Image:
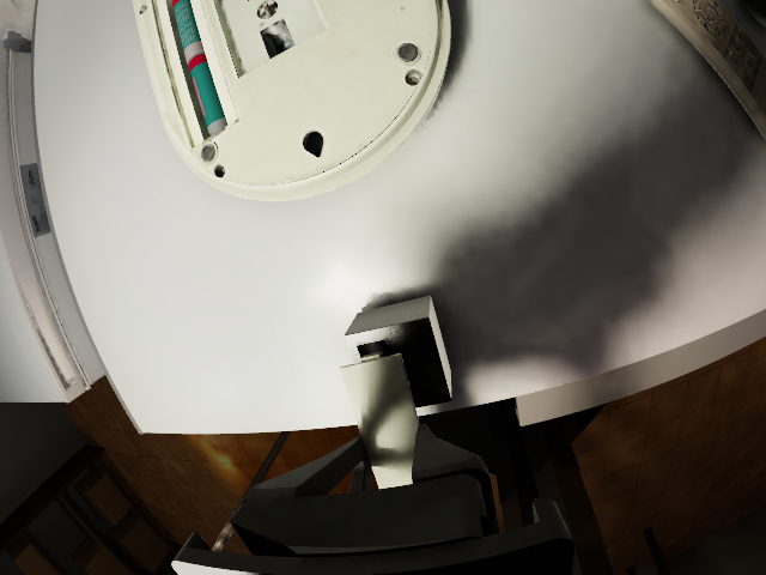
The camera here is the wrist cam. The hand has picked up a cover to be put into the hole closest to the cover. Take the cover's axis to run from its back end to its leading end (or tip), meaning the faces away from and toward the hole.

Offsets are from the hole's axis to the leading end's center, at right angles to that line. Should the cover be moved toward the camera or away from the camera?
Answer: toward the camera
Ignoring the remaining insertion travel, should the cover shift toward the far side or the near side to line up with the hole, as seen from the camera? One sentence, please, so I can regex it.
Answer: It should shift toward the near side.
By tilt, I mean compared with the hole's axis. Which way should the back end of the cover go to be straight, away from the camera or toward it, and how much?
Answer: Away from the camera, 12.7 degrees.
